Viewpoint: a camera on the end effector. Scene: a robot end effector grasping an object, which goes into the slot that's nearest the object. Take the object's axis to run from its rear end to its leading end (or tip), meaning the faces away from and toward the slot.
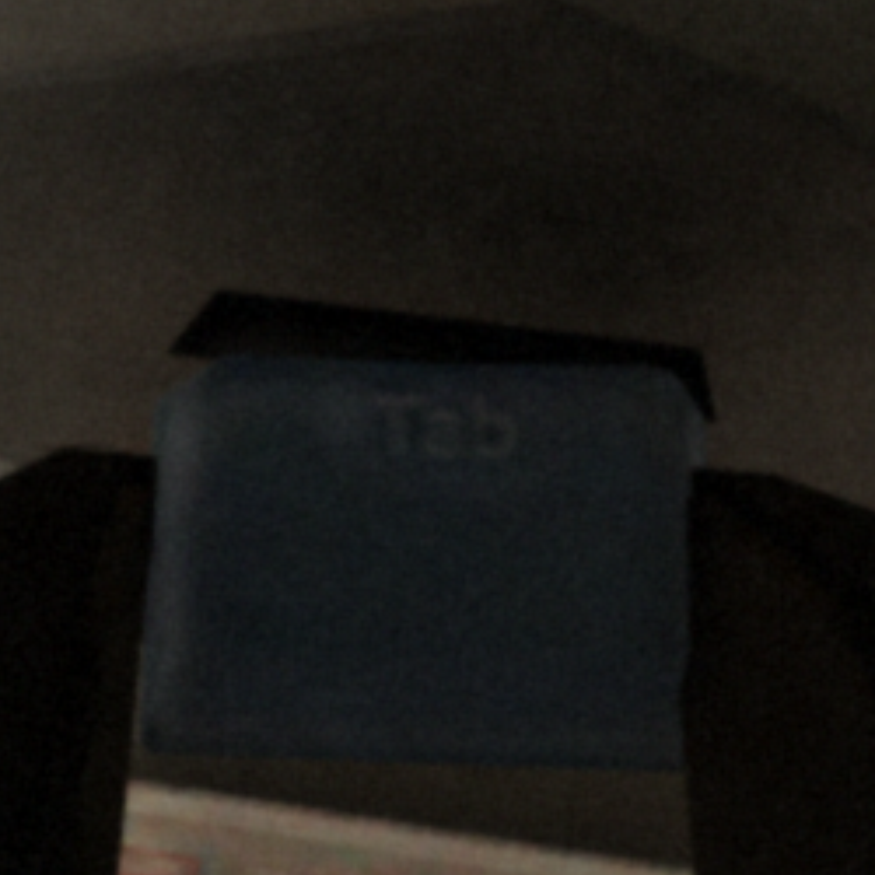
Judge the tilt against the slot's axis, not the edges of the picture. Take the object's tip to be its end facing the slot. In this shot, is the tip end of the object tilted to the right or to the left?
It's tilted to the left.
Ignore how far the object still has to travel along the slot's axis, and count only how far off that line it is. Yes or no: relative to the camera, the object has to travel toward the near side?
No
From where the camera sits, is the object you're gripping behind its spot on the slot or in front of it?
In front
